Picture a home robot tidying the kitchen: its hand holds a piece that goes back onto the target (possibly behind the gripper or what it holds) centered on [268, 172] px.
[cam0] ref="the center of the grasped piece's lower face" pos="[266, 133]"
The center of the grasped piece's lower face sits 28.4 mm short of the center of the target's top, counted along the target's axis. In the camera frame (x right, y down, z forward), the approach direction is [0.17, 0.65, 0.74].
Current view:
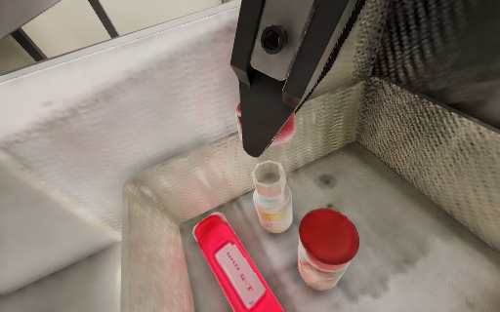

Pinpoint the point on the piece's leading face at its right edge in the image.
[294, 130]
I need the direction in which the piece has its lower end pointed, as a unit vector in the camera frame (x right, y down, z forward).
[0.11, 0.84, 0.54]
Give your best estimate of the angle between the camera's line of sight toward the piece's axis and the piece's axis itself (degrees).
63.2
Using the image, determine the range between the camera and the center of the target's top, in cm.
10.7 cm
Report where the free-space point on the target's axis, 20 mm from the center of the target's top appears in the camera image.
[263, 146]
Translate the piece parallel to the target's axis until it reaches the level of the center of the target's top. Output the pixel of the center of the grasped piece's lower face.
[272, 173]
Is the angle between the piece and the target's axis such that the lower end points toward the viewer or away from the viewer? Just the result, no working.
toward
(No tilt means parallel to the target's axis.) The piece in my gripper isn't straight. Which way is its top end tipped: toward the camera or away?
Away from the camera.
